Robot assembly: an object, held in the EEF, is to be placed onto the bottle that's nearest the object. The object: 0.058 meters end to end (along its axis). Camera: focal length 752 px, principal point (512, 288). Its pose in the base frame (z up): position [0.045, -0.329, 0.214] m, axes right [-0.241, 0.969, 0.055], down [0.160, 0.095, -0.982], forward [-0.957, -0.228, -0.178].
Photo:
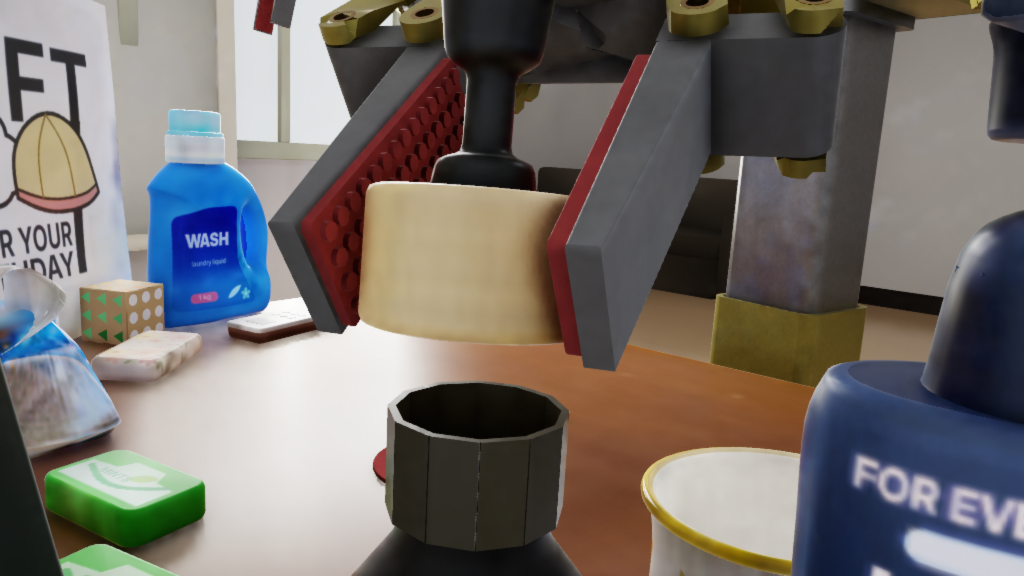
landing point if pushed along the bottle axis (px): (468, 418)
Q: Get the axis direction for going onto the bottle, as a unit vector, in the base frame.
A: [0.00, 0.00, -1.00]
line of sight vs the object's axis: 82°
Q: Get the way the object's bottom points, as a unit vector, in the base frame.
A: [0.10, 0.00, -0.99]
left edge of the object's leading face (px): (358, 319)
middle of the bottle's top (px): (479, 408)
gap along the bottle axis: 16 mm
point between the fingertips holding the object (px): (445, 285)
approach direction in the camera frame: [-0.05, 0.98, 0.18]
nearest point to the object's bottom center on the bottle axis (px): (483, 320)
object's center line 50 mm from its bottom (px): (496, 16)
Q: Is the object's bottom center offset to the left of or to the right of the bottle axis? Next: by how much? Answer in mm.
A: left, 2 mm
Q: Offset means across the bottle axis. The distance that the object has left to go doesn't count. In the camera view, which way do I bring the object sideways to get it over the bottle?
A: To the right
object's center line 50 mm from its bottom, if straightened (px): (488, 8)
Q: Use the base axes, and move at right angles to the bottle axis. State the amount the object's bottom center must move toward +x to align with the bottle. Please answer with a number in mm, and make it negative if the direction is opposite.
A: -6
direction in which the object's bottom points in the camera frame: [-0.08, 0.99, 0.08]
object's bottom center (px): (473, 327)
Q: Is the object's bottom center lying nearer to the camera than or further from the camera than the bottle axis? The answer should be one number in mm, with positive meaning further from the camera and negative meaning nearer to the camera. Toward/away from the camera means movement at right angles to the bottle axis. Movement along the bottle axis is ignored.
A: -6
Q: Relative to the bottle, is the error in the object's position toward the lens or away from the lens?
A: Toward the lens
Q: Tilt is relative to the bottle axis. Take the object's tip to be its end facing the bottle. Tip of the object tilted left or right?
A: Left
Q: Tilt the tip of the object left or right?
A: Right
